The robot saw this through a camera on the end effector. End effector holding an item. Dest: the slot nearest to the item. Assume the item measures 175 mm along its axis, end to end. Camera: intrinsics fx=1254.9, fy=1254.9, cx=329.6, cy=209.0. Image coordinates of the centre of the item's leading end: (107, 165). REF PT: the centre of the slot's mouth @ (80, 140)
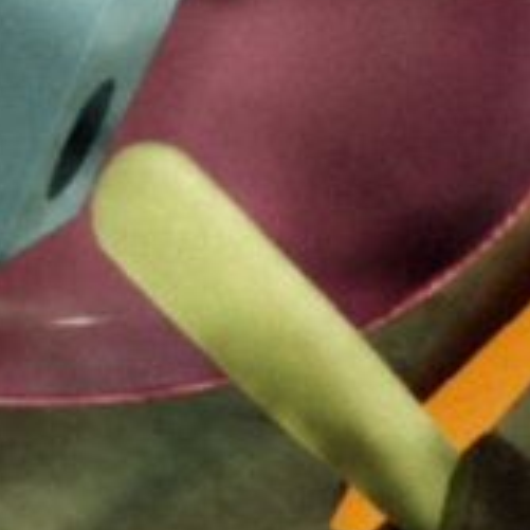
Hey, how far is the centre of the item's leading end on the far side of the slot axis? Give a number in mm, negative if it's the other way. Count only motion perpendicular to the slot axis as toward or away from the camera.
2
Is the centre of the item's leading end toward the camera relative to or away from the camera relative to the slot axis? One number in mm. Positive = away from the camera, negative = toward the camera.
2
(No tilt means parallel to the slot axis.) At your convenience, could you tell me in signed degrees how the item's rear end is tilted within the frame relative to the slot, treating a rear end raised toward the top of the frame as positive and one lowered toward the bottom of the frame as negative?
-10°
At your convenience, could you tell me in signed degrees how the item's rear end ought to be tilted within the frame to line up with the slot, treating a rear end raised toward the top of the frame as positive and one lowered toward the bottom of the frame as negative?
+10°
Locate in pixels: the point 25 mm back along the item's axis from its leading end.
(231, 293)
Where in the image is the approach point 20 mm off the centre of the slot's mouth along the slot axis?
(197, 223)
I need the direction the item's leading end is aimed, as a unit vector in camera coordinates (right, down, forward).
[-0.70, -0.69, 0.16]
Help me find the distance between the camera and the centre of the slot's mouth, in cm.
17.6 cm
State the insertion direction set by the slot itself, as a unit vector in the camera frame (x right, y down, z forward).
[-0.81, -0.57, 0.11]
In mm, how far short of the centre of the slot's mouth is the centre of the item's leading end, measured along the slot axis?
4 mm
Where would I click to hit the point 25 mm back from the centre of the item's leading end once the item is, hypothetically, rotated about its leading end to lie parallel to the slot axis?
(253, 269)
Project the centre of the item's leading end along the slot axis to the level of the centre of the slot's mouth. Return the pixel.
(81, 147)
